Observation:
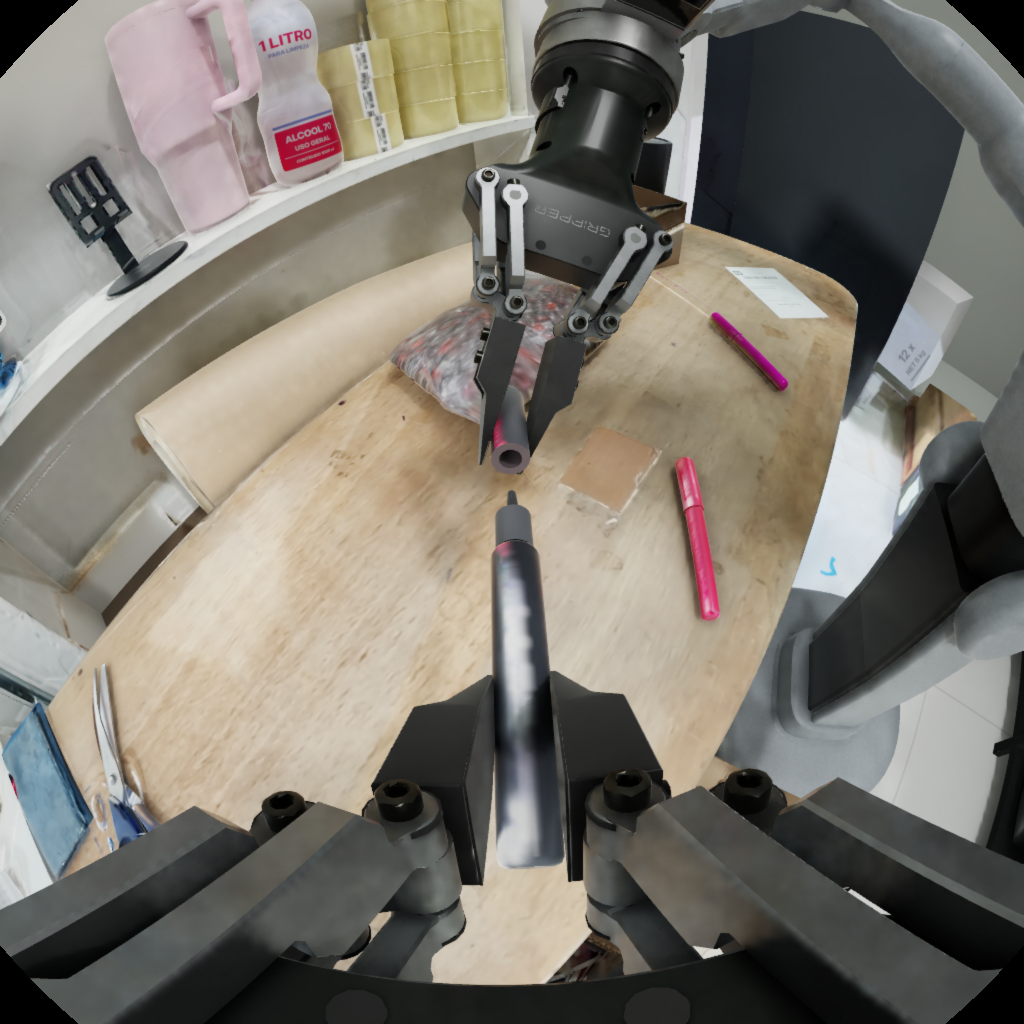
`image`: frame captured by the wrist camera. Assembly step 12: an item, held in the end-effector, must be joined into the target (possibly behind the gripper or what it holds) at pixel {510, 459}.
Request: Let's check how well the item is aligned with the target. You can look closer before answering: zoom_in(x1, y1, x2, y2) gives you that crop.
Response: zoom_in(430, 400, 590, 560)
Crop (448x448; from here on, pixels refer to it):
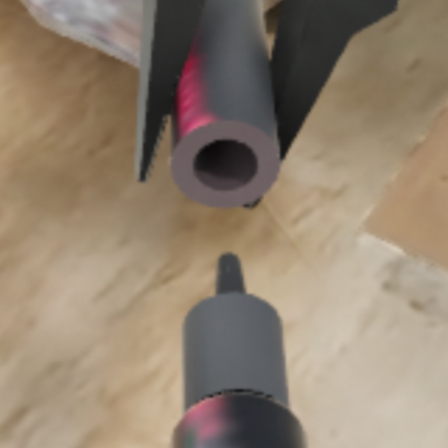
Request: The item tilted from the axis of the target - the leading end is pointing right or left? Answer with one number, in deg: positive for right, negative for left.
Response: 0
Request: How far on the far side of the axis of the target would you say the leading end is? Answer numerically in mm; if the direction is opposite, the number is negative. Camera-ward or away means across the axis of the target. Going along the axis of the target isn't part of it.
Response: -5
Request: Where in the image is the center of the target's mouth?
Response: (225, 165)
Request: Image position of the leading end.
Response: (228, 259)
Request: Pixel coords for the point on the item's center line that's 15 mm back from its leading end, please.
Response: (233, 345)
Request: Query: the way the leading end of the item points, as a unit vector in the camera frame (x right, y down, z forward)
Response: [-0.03, -0.68, 0.73]
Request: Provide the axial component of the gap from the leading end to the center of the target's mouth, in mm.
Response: 25
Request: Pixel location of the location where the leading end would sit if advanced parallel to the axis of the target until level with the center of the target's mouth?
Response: (221, 139)
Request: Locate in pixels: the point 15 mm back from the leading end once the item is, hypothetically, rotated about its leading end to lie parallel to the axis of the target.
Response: (233, 346)
